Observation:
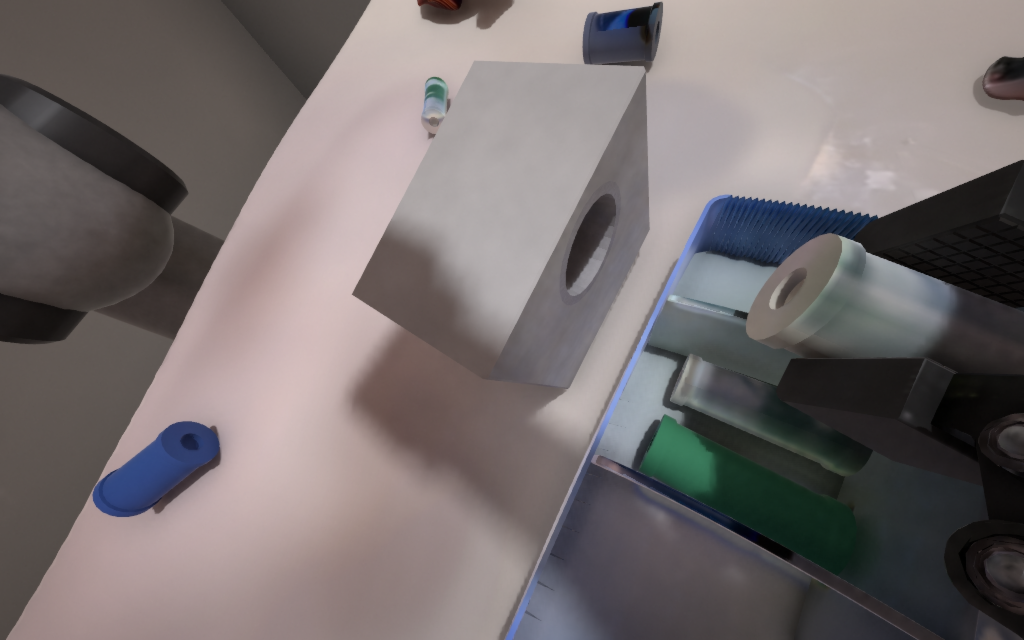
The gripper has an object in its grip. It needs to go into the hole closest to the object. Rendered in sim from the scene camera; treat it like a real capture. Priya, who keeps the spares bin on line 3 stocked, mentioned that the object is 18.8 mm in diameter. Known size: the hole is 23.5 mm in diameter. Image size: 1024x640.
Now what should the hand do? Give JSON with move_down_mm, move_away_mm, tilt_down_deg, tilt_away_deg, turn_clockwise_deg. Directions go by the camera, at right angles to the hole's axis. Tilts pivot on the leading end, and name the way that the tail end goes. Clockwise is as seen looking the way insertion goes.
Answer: {"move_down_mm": 3.4, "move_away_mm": 4.9, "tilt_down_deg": -7, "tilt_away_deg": -13, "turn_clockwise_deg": 0}
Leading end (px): [787, 288]
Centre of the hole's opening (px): [592, 247]
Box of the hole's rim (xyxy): [565, 193, 616, 295]
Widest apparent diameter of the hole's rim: 109 px
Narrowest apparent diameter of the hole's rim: 35 px
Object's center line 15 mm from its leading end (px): [890, 332]
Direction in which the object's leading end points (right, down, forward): [-0.85, -0.47, 0.23]
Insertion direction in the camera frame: [-0.79, -0.40, 0.46]
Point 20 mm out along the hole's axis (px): [682, 277]
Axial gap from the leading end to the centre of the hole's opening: 35 mm
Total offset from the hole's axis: 6 mm
